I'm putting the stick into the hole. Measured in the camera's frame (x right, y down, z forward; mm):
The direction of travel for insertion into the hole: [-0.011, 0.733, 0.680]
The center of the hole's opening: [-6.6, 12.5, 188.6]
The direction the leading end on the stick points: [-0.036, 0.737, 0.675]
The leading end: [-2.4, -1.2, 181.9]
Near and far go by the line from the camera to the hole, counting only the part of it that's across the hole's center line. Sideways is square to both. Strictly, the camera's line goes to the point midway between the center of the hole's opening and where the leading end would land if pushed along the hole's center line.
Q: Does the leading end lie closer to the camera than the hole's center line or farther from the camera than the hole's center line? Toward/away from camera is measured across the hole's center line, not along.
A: farther
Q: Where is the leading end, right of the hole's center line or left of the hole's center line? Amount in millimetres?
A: right, 4.1 mm
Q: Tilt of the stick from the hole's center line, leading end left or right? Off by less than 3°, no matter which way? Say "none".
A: none
